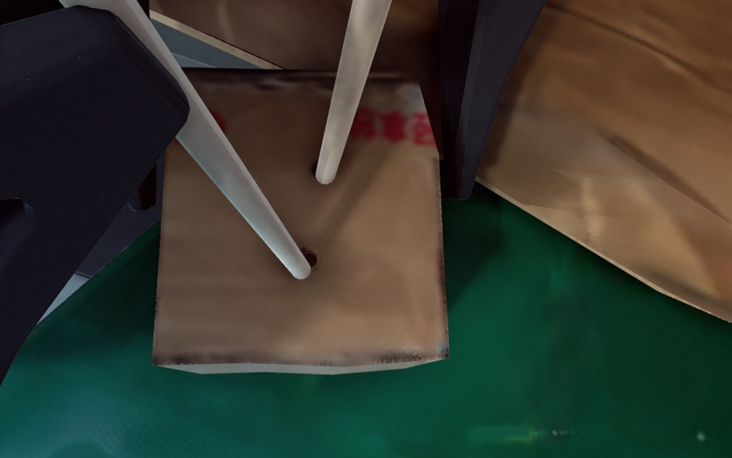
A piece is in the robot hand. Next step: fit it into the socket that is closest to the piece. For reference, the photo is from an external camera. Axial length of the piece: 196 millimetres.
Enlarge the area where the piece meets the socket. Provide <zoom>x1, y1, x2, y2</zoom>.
<zoom>250, 200, 350, 300</zoom>
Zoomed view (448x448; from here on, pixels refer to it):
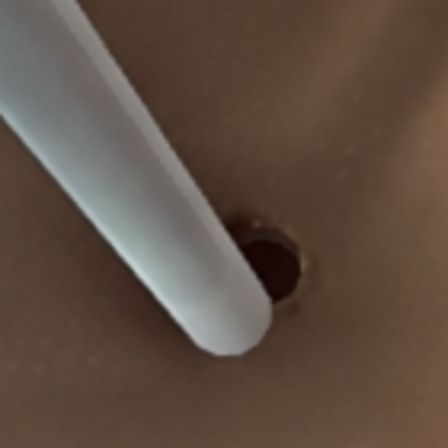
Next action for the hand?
Tilt the piece's back end 7° right and 2° down in the image, pivoting on its leading end. Shift the piece 1.6 mm right and 3.0 mm up in the image. Then push it straight in.
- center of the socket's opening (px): (261, 265)
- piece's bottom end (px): (230, 315)
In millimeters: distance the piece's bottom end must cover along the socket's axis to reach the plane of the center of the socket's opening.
Can't tell exactly from nearly end-on: probably 0 to 4 mm. A look from the side would settle it.
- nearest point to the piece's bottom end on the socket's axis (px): (261, 263)
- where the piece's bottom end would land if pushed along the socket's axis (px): (230, 318)
